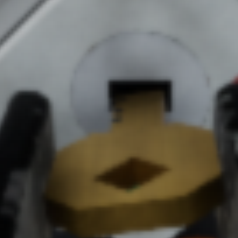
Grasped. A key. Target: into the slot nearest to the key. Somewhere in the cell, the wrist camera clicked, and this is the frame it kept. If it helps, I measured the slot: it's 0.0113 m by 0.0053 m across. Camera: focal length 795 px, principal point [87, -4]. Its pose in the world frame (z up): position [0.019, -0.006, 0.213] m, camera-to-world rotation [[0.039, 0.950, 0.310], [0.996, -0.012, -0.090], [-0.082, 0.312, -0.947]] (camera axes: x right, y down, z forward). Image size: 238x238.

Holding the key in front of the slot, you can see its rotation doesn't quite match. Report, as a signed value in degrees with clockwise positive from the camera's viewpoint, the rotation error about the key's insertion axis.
-8.2 degrees

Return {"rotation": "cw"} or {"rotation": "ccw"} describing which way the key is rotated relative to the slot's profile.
{"rotation": "ccw"}

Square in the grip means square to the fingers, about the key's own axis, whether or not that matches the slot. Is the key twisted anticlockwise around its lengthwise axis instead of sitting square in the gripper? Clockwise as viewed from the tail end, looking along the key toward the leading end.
yes

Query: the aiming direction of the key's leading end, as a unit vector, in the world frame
[0.11, 0.00, -0.99]

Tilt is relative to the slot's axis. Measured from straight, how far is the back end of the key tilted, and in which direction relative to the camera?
6.3°, toward the camera

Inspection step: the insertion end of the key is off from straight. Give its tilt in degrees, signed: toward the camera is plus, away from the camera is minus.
-6.3°

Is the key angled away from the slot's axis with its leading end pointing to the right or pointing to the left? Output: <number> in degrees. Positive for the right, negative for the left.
0.5

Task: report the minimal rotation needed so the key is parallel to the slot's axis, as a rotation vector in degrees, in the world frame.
[0, 6, 0]

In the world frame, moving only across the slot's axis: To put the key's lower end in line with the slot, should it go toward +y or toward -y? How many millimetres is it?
-y, 0.1 mm

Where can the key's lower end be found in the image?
[140, 97]

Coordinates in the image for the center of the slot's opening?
[140, 96]

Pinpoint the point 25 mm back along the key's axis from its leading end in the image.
[137, 142]

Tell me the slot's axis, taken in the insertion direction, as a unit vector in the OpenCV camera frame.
[0.08, -0.31, 0.95]

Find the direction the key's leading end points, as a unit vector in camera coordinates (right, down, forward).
[0.09, -0.21, 0.97]

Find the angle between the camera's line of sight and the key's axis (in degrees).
19.1°

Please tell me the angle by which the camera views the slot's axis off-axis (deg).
25.4°

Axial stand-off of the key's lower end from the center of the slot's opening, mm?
0.4 mm

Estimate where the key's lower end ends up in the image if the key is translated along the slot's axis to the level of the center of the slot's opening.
[140, 96]
